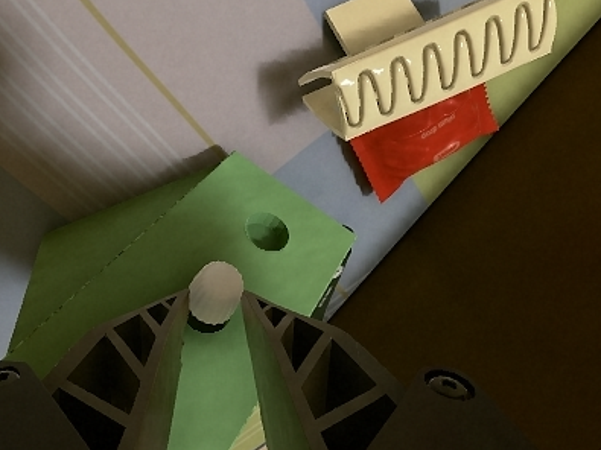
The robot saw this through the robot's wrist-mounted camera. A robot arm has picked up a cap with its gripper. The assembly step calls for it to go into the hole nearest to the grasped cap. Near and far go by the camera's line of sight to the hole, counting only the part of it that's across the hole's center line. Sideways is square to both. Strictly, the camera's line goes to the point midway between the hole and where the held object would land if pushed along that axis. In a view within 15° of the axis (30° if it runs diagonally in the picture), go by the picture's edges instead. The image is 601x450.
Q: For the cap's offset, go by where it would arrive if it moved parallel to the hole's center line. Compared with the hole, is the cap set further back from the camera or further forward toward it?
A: Further forward
